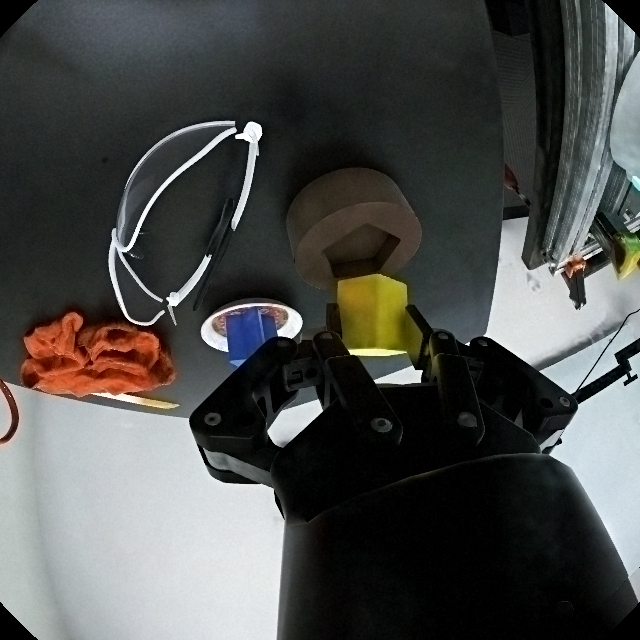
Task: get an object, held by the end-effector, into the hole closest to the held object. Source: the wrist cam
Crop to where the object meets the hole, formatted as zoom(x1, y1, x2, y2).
zoom(240, 170, 440, 370)
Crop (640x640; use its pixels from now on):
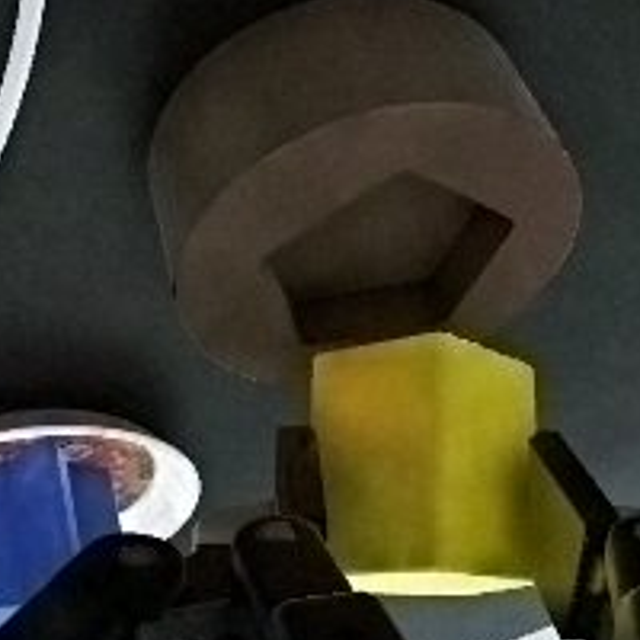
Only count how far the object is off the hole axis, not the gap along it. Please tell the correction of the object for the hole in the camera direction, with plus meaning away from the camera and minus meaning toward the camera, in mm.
-20.0 mm
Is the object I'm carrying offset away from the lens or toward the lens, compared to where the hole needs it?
It's offset away from the lens.
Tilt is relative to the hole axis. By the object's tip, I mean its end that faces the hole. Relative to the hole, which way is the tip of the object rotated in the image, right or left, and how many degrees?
Right, 19 degrees
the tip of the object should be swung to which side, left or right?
left
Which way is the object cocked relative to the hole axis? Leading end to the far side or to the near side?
Near side
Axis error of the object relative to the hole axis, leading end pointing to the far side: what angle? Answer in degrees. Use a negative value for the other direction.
-10
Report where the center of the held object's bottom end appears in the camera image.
(419, 371)
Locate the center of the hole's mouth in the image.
(386, 268)
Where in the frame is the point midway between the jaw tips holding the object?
(415, 472)
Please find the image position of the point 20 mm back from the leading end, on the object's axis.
(420, 476)
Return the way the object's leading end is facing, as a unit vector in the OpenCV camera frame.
[0.04, -0.98, 0.21]
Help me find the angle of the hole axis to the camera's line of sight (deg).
54
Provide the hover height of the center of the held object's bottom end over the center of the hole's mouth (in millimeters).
10.1
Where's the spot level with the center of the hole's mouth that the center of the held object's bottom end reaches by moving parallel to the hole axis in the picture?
(403, 328)
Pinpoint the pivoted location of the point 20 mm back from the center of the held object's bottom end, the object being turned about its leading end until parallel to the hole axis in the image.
(453, 464)
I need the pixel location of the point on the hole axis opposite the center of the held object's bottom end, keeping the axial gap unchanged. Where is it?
(404, 313)
